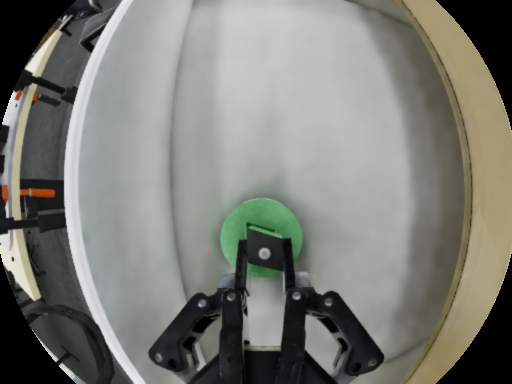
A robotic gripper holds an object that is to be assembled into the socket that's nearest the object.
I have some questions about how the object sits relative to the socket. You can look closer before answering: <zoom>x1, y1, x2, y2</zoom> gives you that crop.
<zoom>210, 180, 310, 280</zoom>
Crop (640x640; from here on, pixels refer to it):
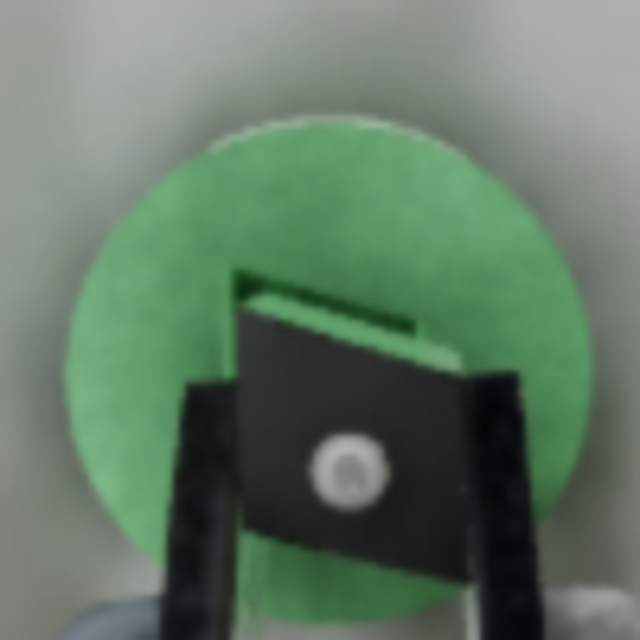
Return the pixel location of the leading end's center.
(364, 413)
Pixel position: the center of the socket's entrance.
(329, 390)
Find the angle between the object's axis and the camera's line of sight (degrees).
10
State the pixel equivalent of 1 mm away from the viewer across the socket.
7.1
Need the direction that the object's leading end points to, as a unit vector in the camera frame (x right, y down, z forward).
[0.10, 0.12, 0.99]
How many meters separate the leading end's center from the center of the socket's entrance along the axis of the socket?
Hard to tell at this size: about 0.0070 to 0.0240 m. A closer look would help.
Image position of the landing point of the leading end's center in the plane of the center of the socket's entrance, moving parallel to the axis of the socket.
(362, 392)
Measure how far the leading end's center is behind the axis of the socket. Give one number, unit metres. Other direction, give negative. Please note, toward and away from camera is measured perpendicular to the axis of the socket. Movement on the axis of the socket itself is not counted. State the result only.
0.0006
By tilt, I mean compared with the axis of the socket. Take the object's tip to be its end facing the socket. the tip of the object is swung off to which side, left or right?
right
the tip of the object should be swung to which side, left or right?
left
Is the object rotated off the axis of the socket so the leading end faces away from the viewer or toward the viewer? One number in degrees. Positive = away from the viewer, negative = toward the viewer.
8
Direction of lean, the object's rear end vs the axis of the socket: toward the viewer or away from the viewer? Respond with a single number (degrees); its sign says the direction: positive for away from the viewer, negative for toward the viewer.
-8
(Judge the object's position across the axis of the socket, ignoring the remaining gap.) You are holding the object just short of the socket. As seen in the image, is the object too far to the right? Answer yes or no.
Yes
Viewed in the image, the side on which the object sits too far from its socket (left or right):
Right
